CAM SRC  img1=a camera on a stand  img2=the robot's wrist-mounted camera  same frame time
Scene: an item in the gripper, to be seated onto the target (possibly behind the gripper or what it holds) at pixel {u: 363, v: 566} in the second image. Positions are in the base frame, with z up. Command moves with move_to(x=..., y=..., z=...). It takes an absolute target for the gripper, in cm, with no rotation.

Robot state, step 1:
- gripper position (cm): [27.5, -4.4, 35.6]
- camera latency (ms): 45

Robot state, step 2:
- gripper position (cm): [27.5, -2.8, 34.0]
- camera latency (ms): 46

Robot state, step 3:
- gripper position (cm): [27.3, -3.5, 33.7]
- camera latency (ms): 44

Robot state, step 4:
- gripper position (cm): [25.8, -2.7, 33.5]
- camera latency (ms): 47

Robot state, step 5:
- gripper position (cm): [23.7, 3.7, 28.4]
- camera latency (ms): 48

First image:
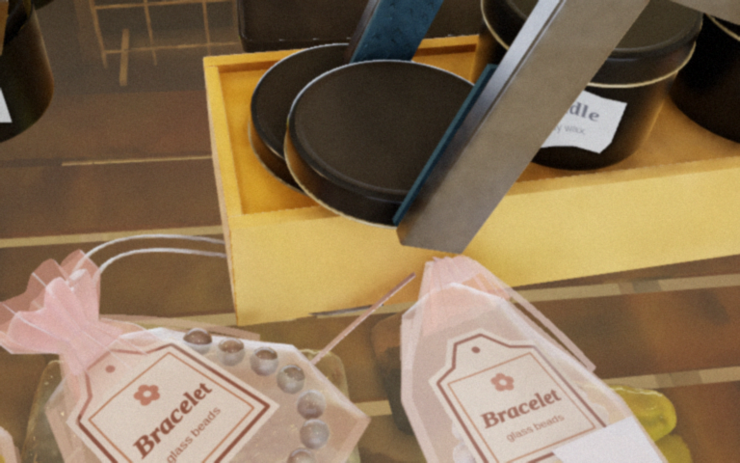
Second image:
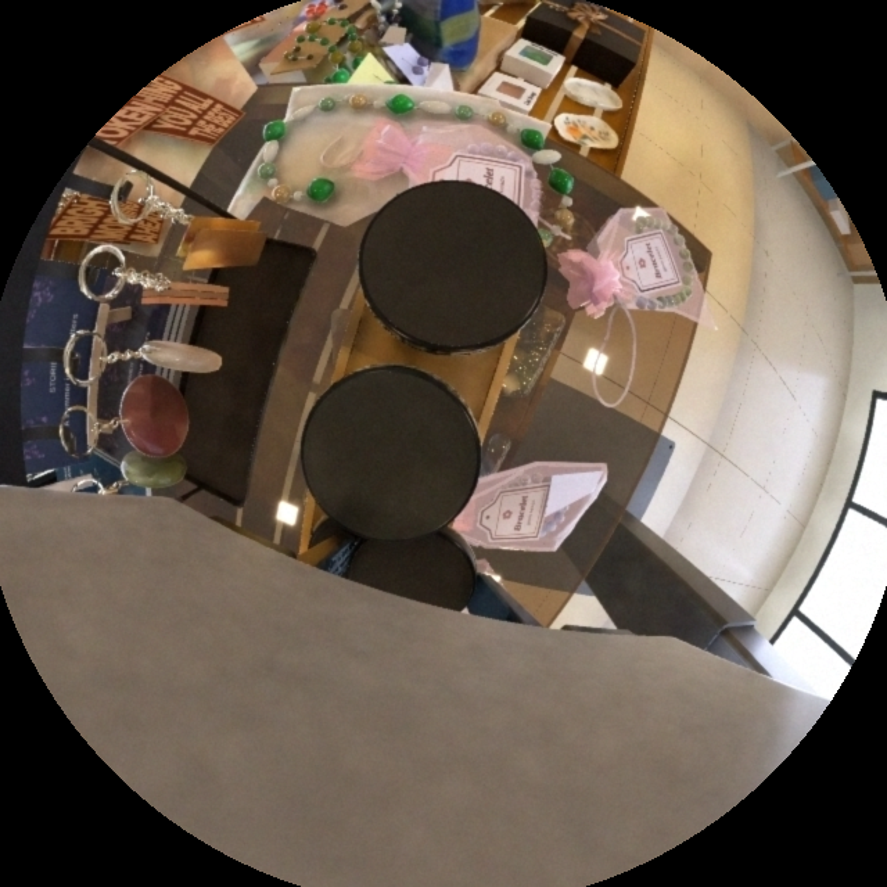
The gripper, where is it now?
[23.7, 3.7, 28.4]
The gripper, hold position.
move_to(x=23.7, y=3.7, z=28.4)
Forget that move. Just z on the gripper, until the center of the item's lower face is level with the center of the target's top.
move_to(x=23.7, y=3.7, z=28.0)
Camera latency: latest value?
48 ms
